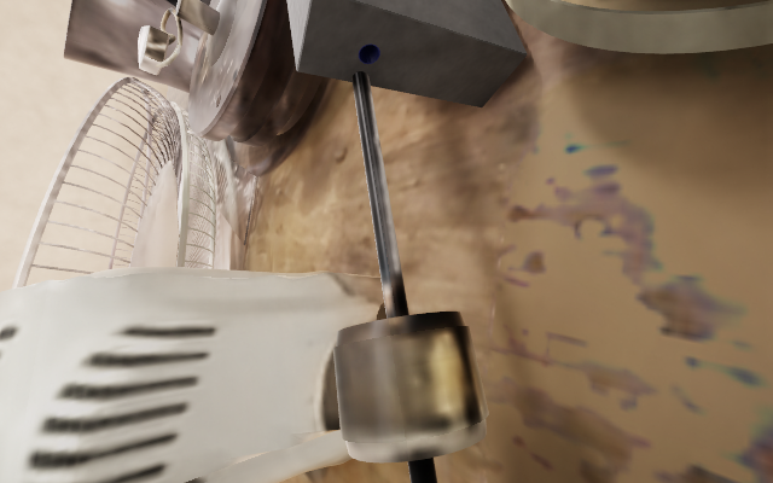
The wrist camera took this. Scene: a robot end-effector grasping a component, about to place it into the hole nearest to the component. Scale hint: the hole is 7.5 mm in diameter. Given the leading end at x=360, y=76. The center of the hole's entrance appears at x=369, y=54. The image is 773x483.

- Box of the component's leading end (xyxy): [351, 69, 368, 83]
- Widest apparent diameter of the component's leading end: 17 px
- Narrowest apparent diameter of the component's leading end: 14 px
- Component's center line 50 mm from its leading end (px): x=378, y=194
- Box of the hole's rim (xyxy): [359, 44, 379, 63]
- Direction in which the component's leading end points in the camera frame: [-0.15, -0.93, 0.33]
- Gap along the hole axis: 5.4 mm
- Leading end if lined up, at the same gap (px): x=371, y=64
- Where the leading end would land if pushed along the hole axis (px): x=357, y=66
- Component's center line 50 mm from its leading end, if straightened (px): x=386, y=191
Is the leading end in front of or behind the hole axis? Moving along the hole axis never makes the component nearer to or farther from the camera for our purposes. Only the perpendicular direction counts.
Behind
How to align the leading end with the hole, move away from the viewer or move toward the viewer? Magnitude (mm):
Toward, 3.7 mm
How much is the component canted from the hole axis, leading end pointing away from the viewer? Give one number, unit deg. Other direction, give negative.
-1
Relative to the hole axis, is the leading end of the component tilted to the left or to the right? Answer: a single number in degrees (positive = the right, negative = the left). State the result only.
3
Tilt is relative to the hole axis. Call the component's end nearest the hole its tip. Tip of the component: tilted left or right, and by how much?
Right by 3°
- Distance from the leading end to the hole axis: 6.4 mm
